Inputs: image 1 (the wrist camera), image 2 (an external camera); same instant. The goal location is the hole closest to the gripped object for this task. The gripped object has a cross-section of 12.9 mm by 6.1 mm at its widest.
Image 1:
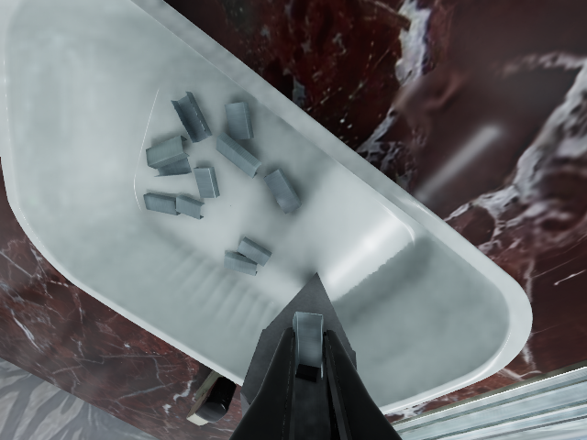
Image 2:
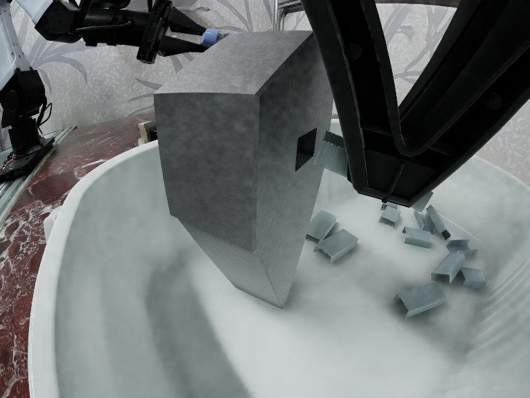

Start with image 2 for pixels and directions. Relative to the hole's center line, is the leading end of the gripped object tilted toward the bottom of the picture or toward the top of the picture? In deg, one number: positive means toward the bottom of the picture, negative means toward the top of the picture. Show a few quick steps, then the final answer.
Leading end at [320, 145]
10 mm back along its center line: [357, 161]
If it were straight, that would be at [359, 155]
The difference has a component of 6.8 px toward the bottom of the picture
At about 4.08 px/mm, that's 6.8 / 4.08 = 1.7 mm
Its back end leans asin(1.7 / 10) = 10° that way, so its leading end points toward the top of the picture
Answer: -10

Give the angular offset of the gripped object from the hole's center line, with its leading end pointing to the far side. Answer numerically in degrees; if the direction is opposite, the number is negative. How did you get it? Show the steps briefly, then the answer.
If it were straight, the gripped object would be seen about 77° from end-on
It's seen about 90° from end-on
Its back end leans 90 - 77 = 13° to the far side, so its leading end points to the near side
Answer: -13

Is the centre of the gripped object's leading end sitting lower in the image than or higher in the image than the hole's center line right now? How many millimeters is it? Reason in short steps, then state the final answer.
Leading end at [320, 145], hole at [306, 148]
Gap along the axis ≈ 4.3 mm
Pushed straight in, it lands at [304, 142]
Its miss has a component of 4.9 px toward the top of the picture
Scale that way ≈ 3.8 px/mm
Offset = 4.9 / 3.8 = 1.3 mm
Answer: higher, 1.3 mm

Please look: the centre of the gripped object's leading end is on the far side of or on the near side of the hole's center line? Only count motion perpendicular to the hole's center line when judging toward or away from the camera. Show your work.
Image 2: leading end at [320, 145], hole at [306, 148]
Image 1: leading end at [309, 370], hole at [303, 369]
Let g be the gap along the axis, d the offset away from image 2's camera, and s the offset downward in image 2
s ≈ -1.3 mm
In image 2 it looks 3.2 mm out along the axis: 0.96 g + 0.28 d = 3.2
In image 1 it looks 3.0 mm across the axis (right is positive): -0.97 d + 0.26 s = 3.0
Solving: g = 4.3 mm, d = -3.4 mm
Answer: near side

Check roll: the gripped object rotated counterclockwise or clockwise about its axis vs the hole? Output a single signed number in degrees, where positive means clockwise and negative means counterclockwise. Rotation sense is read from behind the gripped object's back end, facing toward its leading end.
+3
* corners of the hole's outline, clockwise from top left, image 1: [290, 356], [319, 363], [318, 383], [286, 374]
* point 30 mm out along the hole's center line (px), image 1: [310, 330]
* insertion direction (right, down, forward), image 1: [-0.07, 0.89, 0.45]
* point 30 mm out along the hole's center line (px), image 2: [417, 176]
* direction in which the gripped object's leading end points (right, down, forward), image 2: [-0.91, -0.39, 0.14]
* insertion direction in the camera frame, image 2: [-0.88, -0.27, 0.39]
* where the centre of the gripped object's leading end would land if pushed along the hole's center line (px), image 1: [308, 375]

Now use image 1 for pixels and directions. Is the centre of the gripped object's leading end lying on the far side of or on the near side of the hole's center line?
near side

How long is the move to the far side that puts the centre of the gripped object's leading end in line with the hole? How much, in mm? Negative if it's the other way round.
+2.0
